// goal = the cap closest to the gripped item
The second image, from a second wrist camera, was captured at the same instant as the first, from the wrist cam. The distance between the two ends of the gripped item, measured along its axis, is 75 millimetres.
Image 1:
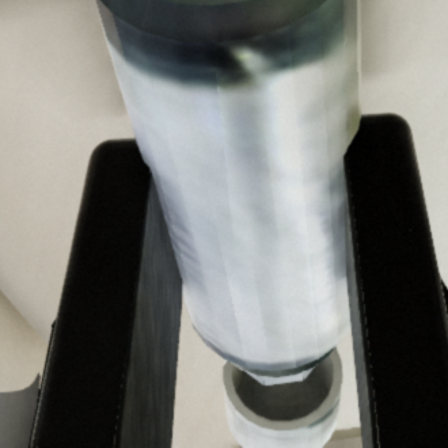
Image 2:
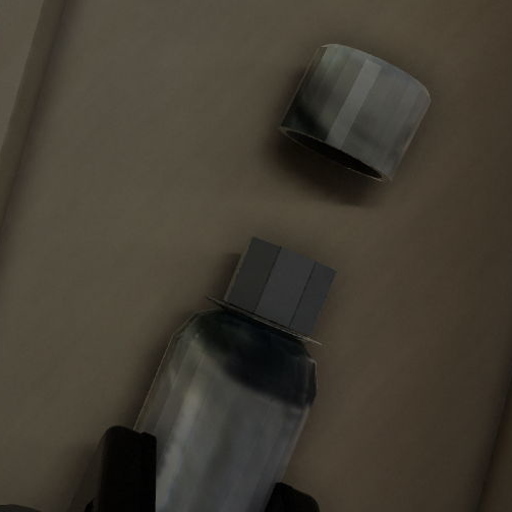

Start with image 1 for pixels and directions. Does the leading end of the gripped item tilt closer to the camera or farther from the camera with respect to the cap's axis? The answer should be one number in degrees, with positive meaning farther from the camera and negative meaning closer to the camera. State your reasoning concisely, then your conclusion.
If it were straight, the gripped item would be seen about 26° from end-on
It's seen about 25° from end-on
Its back end leans 26 - 25 = 1° closer to the camera, so its leading end points farther from the camera
So: 1

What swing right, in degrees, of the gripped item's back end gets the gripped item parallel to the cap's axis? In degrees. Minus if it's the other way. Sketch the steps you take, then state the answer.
Leading end at [278, 337]
50 mm back along its center line: [242, 111]
If it were straight, that would be at [279, 100]
The difference has a component of 36.4 px left
At about 10.35 px/mm, that's 36.4 / 10.35 = 3.5 mm
Its back end leans asin(3.5 / 50) = 4° that way, so its leading end points right
So: 4

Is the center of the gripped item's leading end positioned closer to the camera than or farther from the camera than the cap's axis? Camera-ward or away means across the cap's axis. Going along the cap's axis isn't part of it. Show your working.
Image 1: leading end at [278, 337], cap at [282, 371]
Image 2: leading end at [292, 253], cap at [333, 154]
Let g be the gap along the axis, d the offset away from image 1's camera, and s the offset to the right in image 1
s ≈ -0.5 mm
In image 1 it looks 4.3 mm out along the axis: 0.42 g + 0.91 d = 4.3
In image 2 it looks 14.8 mm out along the axis: 0.99 g + 0.11 d - 0.03 s = 14.8
Solving: g = 15.2 mm, d = -2.3 mm
So: closer
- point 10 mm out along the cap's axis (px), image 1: [282, 340]
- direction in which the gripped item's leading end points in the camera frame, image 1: [0.06, 0.65, 0.76]
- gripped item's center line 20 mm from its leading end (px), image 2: [237, 385]
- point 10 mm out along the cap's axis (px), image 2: [302, 217]
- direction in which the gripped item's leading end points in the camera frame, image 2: [0.38, -0.92, -0.01]
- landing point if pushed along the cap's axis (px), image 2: [341, 156]
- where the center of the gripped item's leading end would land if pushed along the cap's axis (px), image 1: [278, 386]

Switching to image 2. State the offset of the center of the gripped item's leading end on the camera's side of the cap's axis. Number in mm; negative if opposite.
2.1
